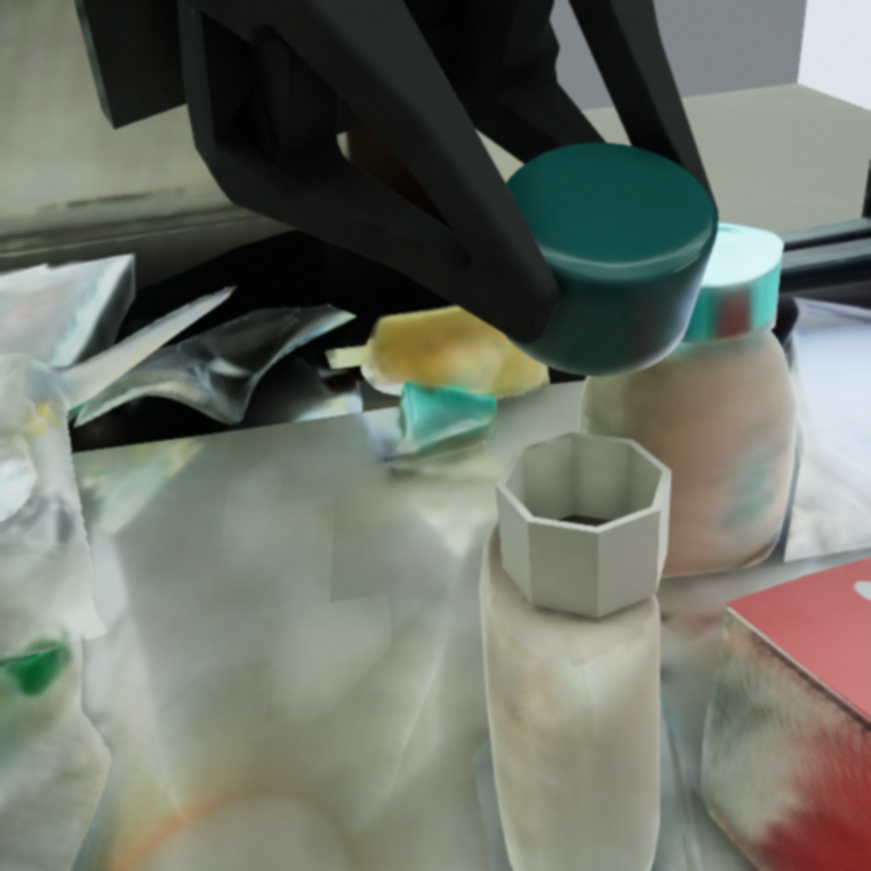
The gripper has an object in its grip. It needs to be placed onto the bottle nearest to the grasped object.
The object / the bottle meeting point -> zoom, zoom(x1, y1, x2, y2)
zoom(320, 80, 840, 600)
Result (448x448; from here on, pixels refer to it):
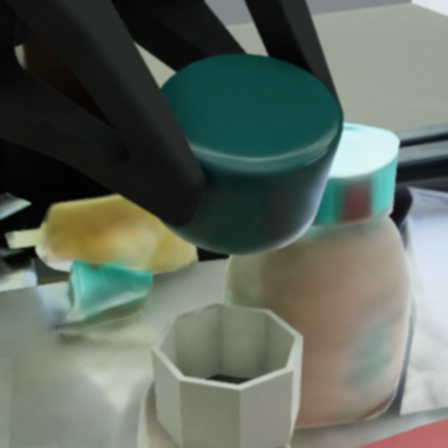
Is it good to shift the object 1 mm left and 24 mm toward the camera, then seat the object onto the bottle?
Not yet. Tilt the object's upper end 7.7° left and 20.6° away from the camera, pivoting on its leading end. Then make that move, and slide it straight on.
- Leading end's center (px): [232, 190]
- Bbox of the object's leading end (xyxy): [148, 134, 318, 254]
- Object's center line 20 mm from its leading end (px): [247, 115]
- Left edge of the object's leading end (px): [148, 185]
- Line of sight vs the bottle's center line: 54.8°
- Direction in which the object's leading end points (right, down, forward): [0.01, 0.60, 0.80]
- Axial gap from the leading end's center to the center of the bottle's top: 22 mm
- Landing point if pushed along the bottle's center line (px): [232, 281]
